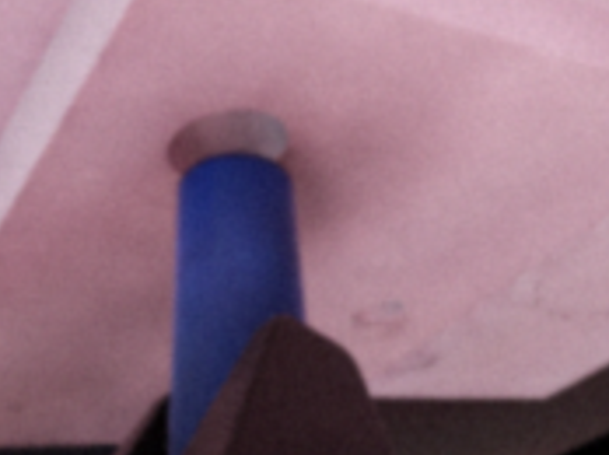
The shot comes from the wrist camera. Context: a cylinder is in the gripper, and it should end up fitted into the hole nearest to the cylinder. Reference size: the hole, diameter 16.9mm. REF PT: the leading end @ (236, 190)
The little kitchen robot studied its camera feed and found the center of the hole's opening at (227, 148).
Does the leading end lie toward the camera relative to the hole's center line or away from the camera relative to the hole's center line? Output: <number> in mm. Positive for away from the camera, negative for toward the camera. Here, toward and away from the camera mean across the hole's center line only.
-0.4
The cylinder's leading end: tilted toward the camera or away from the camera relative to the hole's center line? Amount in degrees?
away, 11.1°
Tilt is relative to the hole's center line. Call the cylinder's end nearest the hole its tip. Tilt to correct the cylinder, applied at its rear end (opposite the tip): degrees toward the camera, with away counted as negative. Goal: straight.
-11.1°
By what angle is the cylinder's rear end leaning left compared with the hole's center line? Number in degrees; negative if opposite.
+8.0
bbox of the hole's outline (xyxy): [167, 110, 287, 182]
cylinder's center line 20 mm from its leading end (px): (239, 317)
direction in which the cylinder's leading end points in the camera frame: [-0.03, -0.70, 0.71]
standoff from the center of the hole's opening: 7.2 mm
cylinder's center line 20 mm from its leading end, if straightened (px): (266, 328)
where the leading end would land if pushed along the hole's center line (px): (226, 146)
